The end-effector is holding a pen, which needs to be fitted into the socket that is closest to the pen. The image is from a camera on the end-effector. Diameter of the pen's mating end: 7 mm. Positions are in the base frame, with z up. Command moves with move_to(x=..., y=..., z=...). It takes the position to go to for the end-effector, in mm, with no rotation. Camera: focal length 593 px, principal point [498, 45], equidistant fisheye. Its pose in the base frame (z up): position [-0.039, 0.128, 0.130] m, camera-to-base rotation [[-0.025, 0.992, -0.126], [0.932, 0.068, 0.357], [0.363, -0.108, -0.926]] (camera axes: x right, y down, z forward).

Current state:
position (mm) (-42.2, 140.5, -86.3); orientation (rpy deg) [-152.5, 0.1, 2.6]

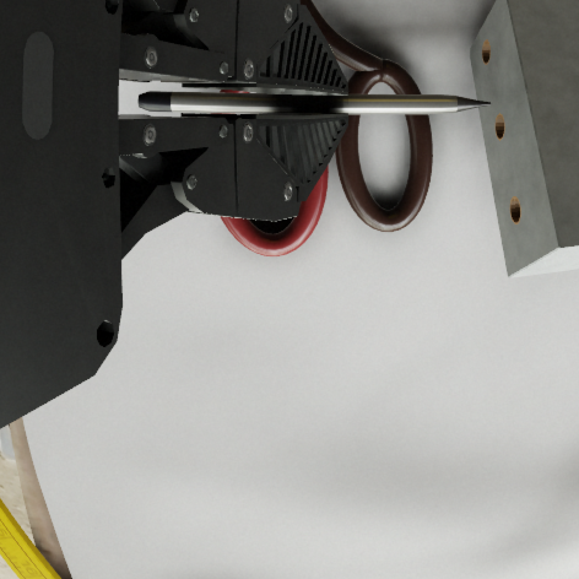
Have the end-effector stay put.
move_to(x=-42.2, y=140.5, z=-86.3)
